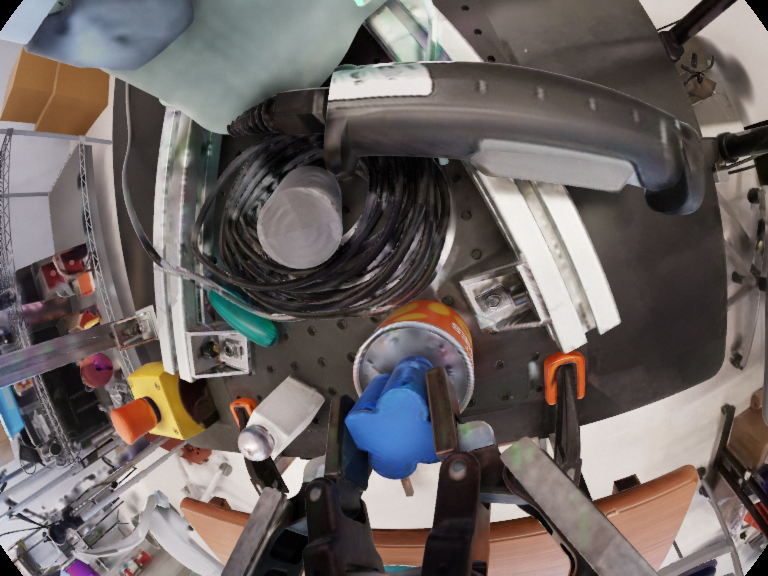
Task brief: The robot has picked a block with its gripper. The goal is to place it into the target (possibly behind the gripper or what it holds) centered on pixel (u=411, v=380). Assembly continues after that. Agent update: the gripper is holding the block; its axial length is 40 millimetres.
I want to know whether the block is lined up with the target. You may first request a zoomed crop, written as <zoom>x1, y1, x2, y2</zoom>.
<zoom>350, 320, 540, 510</zoom>
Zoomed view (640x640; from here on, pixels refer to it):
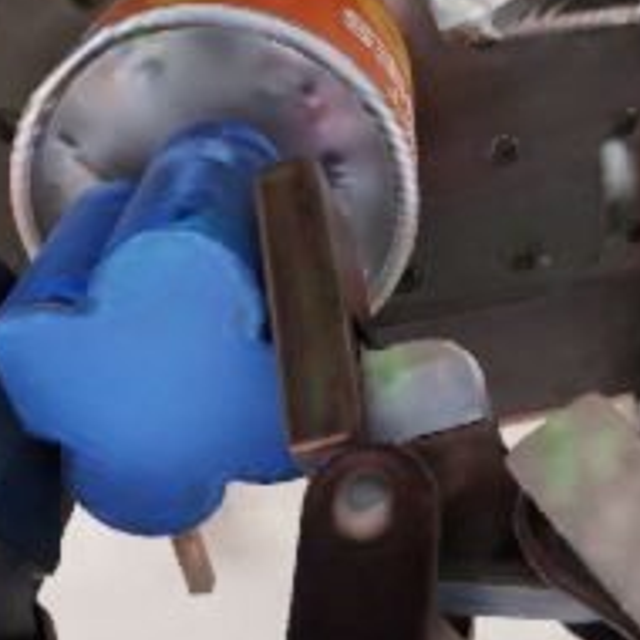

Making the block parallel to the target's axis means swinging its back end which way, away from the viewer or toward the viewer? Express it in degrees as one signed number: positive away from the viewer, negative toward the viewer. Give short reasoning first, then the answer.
If it were straight, the block would be seen about 31° from end-on
It's seen about 26° from end-on
Its back end leans 31 - 26 = 5° toward the viewer, so its leading end points away from the viewer
Final answer: 5

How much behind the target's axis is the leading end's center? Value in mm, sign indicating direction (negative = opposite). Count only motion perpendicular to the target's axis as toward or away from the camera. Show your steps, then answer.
Leading end at [205, 257], target at [208, 205]
Gap along the axis ≈ 9.5 mm
Pushed straight in, it lands at [214, 228]
Its miss has a component of 19.8 px away from the viewer
Scale that way ≈ 5.62 px/mm
Offset = 19.8 / 5.62 = 3.5 mm
Final answer: 3.5

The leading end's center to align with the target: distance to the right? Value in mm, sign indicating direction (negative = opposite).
-2.0

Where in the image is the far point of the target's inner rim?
[160, 348]

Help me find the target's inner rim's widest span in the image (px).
368

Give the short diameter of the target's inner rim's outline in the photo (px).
324

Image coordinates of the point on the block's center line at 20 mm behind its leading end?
[184, 319]
